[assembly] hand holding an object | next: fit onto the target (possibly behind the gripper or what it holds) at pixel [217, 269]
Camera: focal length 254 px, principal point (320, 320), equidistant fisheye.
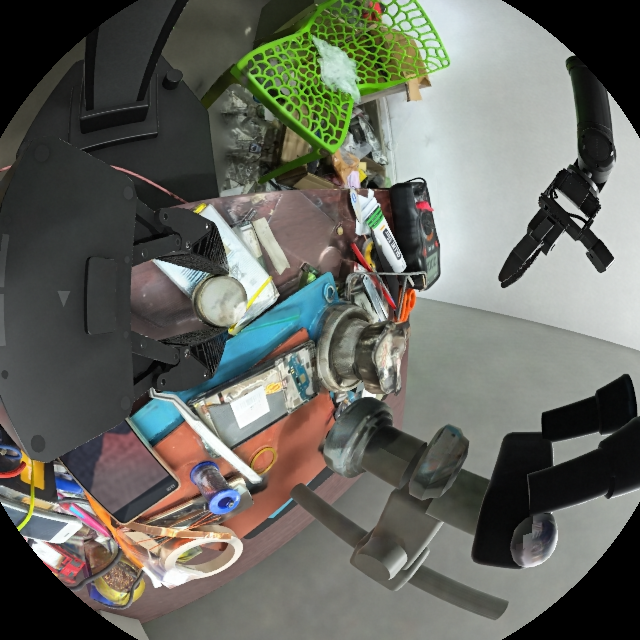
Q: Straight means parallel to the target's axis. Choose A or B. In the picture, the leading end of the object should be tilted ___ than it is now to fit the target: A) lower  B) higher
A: B
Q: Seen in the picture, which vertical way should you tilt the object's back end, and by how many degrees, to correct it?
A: Down, 7°
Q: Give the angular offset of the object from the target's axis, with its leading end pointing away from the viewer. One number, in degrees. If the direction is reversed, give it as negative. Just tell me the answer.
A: 7
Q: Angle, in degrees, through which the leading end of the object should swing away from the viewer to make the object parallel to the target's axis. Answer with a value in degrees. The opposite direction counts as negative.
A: -7
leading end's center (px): (216, 301)
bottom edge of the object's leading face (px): (211, 326)
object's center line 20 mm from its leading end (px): (224, 301)
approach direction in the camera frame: [-0.70, -0.21, 0.69]
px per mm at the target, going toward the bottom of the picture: 1.2
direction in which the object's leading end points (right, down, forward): [-0.64, -0.06, 0.77]
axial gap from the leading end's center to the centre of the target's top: 12.2 mm
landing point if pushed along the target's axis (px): (211, 299)
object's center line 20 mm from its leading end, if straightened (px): (226, 305)
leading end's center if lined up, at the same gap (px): (222, 269)
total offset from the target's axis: 25.7 mm
